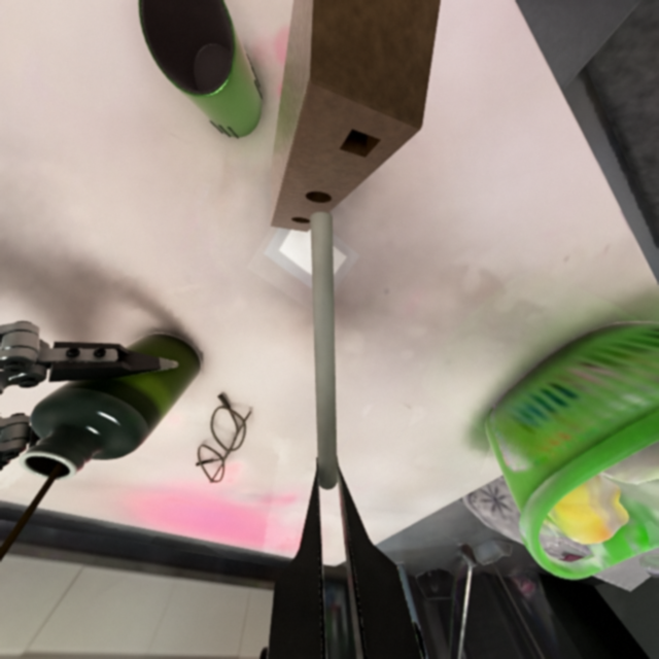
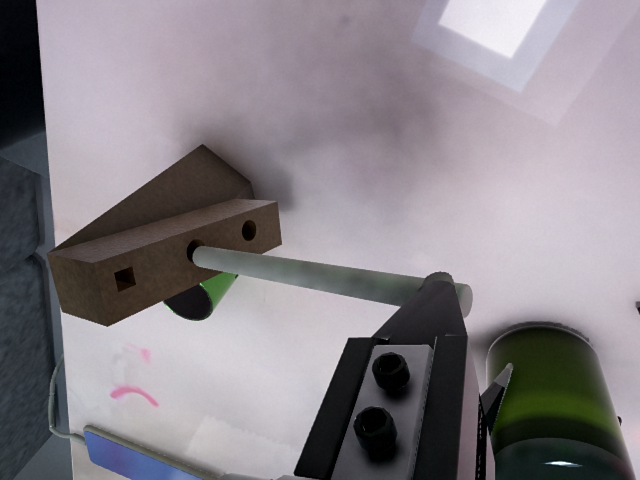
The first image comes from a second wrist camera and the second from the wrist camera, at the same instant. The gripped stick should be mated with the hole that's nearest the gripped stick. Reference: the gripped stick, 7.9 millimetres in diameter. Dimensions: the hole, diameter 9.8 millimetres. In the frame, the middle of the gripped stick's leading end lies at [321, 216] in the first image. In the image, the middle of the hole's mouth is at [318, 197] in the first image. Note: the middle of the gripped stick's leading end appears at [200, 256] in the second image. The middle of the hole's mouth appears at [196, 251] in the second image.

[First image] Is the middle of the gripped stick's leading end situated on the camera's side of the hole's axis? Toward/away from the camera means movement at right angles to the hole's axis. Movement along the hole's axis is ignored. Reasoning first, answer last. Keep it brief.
The first image: leading end at [321, 216], hole at [318, 197]
The second image: leading end at [200, 256], hole at [196, 251]
Let g be the gap along the axis, d the offset away from the first image's camera, and s the offset to the right in the first image
s ≈ 1.3 mm
In the first image it looks 5.5 mm out along the axis: 0.94 g + 0.35 d = 5.5
In the second image it looks 1.7 mm across the axis (down is positive): -0.63 d - 0.77 s = 1.7
Solving: g = 7.4 mm, d = -4.3 mm
So: Yes

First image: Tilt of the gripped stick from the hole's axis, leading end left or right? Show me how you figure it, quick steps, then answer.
Leading end at [321, 216]
50 mm back along its center line: [324, 353]
If it were straight, that would be at [313, 349]
The difference has a component of 11.0 px right
At about 2.52 px/mm, that's 11.0 / 2.52 = 4.4 mm
Its tail end leans asin(4.4 / 50) = 5° that way, so its leading end points left
So: Left

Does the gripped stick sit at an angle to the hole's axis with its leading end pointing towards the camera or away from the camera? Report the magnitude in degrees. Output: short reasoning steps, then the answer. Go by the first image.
Leading end at [321, 216]
50 mm back along its center line: [324, 353]
If it were straight, that would be at [313, 349]
The difference has a component of 5.0 px towards the camera
At about 0.84 px/mm, that's 5.0 / 0.84 = 6.0 mm
Its tail end leans asin(6.0 / 50) = 7° that way, so its leading end points away from the camera
So: 7° away
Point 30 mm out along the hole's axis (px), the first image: [314, 281]
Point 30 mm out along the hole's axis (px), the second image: [253, 259]
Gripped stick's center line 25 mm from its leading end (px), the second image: [243, 263]
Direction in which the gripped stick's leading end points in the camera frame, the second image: [-0.76, -0.07, 0.65]
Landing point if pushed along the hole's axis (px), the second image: [187, 254]
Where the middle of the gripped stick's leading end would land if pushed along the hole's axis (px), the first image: [322, 192]

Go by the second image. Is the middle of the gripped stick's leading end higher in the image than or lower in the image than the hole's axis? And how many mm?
1.7 mm lower

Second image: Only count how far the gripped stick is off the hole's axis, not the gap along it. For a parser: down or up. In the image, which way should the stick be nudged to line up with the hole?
up
